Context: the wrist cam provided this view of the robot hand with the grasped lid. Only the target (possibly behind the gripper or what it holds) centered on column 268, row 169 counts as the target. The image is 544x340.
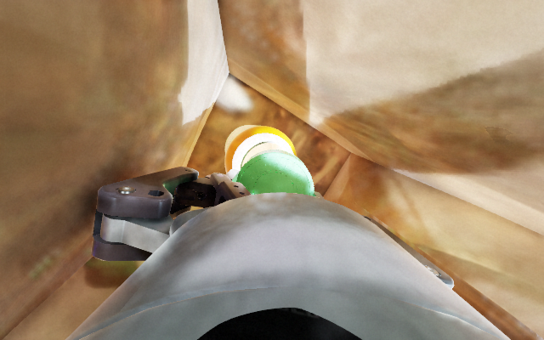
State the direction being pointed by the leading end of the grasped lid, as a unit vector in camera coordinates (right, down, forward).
[0.01, -0.24, 0.97]

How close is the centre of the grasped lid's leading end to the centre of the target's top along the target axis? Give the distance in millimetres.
Hard to tell at this size: roughly 18 to 39 mm. A closer look would settle it.

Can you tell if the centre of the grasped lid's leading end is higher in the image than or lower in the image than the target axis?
Lower

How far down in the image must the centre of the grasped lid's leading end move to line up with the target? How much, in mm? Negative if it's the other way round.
-11

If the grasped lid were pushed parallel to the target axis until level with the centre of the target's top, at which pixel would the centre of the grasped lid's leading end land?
(269, 179)

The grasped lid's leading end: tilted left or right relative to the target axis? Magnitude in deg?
Right, 14°

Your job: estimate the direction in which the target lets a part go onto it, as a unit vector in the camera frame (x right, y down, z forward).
[-0.22, -0.22, 0.95]

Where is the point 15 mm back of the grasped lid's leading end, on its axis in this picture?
(273, 191)

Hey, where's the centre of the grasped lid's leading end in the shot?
(274, 185)

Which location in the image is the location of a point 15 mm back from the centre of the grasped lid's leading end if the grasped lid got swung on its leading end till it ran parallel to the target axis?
(277, 190)
